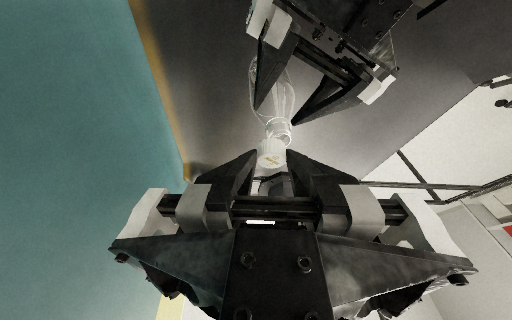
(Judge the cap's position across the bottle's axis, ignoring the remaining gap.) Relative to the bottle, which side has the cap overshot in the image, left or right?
Left
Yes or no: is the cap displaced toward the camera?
Yes
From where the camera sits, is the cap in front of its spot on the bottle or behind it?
in front
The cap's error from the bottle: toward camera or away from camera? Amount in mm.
Toward camera, 4.4 mm.
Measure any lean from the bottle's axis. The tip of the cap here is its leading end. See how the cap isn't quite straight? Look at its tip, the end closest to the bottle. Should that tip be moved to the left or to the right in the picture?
Left
